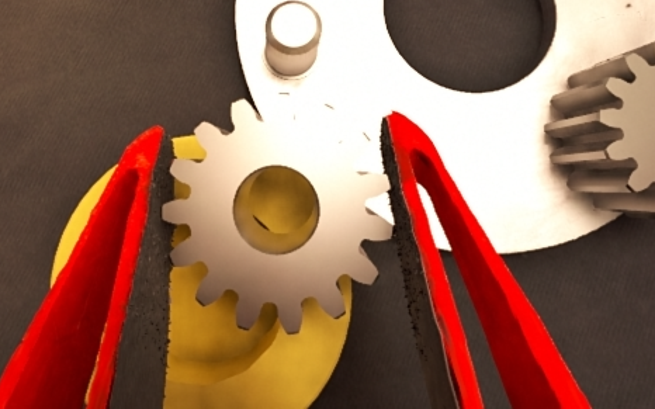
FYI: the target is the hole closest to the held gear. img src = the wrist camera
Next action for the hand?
Swing the held gear's tail end 2° right and 3° up in the image, pivoting on its leading end. Move the held gear 20 mm left and 21 mm down in the image. Then slide it straight in.
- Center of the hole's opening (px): x=199, y=287
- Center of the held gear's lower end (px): x=281, y=199
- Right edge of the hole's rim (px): x=288, y=287
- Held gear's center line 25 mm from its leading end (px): x=276, y=208
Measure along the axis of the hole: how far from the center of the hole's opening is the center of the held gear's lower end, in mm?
Hard to tell when looking along the axis: about 7 to 22 mm. A look from the side would settle it.
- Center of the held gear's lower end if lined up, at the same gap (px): x=191, y=297
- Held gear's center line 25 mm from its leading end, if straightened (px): x=282, y=202
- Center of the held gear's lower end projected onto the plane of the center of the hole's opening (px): x=281, y=197
